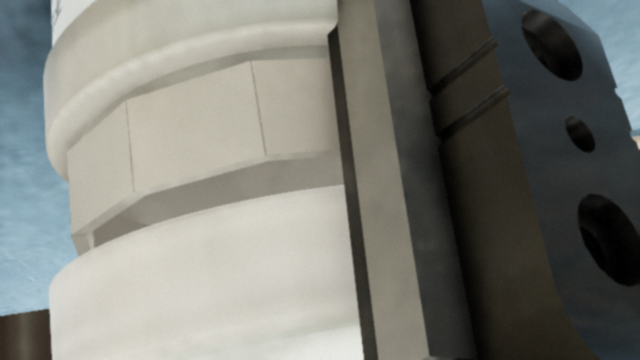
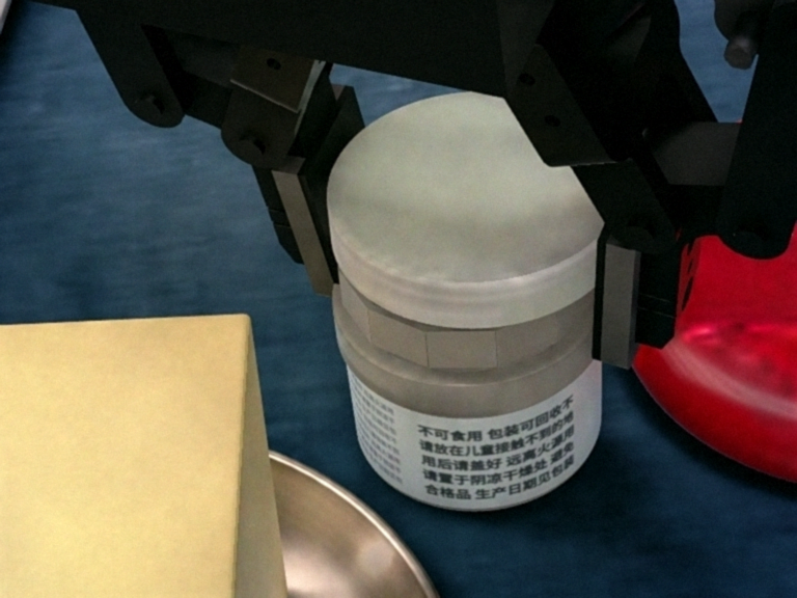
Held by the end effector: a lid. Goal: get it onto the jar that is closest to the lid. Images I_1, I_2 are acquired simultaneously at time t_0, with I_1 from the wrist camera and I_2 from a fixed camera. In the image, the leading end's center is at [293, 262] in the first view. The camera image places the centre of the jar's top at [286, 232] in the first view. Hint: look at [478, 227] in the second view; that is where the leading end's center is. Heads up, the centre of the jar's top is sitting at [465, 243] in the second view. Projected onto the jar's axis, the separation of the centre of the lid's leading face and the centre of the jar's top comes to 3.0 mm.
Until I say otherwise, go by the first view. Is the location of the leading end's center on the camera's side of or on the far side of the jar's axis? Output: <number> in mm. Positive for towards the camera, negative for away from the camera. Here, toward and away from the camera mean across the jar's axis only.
-2

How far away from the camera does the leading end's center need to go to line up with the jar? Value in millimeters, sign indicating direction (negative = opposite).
-2

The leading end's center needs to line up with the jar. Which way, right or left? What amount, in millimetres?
0 mm

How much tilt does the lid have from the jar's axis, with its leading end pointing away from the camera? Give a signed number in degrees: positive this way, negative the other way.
-1
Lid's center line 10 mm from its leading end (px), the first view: [308, 350]
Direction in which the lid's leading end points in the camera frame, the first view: [-0.18, -0.93, 0.32]
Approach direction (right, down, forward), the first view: [-0.17, -0.93, 0.33]
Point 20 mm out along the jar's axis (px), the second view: [459, 157]
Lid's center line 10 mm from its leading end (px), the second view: [475, 184]
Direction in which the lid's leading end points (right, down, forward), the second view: [0.06, 0.73, 0.68]
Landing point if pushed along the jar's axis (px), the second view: [479, 240]
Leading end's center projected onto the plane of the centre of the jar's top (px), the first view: [289, 237]

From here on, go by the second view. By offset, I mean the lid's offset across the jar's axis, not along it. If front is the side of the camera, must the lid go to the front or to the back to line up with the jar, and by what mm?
To the front, 1 mm.

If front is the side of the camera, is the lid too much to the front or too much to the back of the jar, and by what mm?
Too much to the back, 1 mm.
